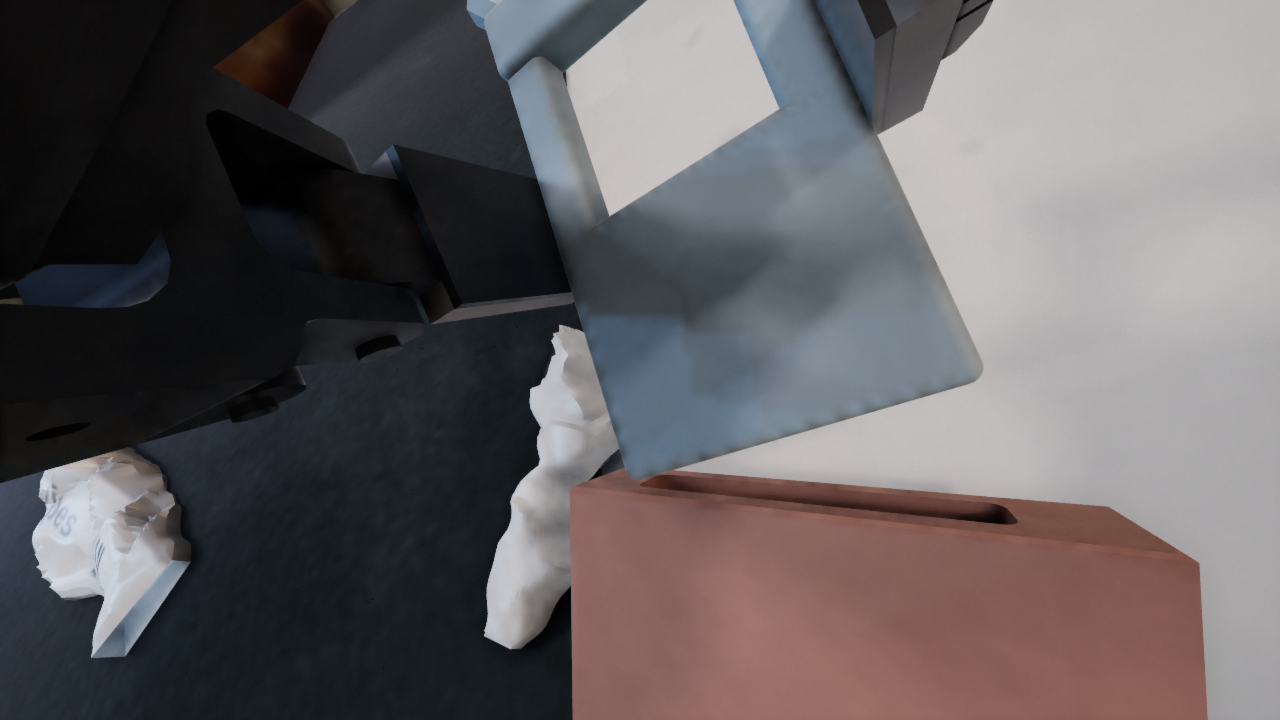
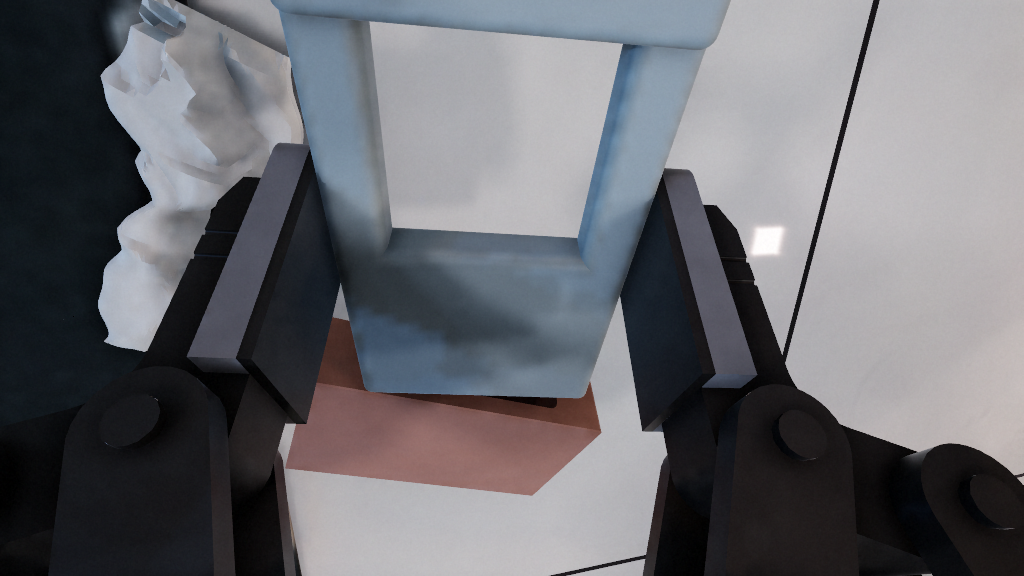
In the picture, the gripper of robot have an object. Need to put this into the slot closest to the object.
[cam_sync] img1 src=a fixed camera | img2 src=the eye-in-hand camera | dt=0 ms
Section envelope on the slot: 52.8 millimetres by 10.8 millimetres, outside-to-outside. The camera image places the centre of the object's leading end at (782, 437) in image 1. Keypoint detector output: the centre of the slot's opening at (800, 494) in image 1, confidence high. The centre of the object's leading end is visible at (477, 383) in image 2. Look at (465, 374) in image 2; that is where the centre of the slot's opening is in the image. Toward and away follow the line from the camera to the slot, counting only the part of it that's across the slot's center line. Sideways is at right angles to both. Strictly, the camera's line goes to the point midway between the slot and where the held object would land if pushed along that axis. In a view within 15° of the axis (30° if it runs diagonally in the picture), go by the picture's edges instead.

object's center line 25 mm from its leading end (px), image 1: (722, 276)
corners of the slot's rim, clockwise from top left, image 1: (635, 486), (661, 473), (1003, 504), (1022, 526)
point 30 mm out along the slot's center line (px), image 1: (795, 302)
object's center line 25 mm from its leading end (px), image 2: (481, 310)
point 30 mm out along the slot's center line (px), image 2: (512, 299)
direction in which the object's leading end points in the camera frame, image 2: [-0.09, 0.71, 0.70]
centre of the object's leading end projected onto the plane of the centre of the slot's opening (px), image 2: (462, 405)
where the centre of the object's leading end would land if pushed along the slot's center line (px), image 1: (784, 508)

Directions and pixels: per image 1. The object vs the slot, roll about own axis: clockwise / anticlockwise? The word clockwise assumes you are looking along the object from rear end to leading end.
clockwise

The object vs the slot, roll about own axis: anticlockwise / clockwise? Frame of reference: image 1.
clockwise

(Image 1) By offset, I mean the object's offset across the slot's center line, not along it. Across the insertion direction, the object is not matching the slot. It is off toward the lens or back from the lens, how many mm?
Toward the lens, 9 mm.

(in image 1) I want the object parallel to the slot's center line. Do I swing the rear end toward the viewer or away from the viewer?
toward

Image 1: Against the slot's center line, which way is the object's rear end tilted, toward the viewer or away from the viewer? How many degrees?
4 degrees away

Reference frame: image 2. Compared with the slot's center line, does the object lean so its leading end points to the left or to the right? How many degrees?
17 degrees right

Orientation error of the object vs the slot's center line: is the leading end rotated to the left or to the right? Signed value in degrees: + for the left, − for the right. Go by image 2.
-17
